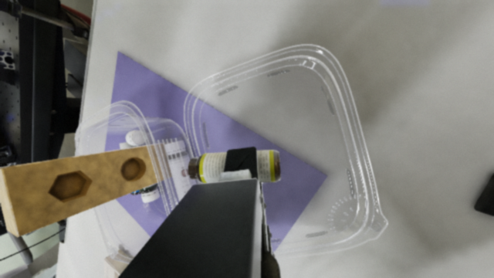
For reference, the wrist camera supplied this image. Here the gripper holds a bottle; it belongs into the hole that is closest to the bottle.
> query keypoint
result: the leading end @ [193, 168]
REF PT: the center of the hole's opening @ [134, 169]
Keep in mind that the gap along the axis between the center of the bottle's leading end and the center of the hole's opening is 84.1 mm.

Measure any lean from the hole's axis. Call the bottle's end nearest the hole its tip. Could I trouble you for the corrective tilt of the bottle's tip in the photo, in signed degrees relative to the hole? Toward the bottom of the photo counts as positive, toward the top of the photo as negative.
-2°

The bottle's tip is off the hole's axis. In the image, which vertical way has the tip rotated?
Down

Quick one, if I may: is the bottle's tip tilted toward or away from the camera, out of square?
Toward

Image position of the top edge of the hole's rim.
[135, 157]

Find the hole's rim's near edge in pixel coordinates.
[120, 169]

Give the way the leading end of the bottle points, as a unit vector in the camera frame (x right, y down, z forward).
[-0.98, 0.07, 0.18]

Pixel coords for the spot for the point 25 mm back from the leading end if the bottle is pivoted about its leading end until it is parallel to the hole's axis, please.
[218, 168]

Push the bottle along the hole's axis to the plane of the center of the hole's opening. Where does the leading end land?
[134, 168]
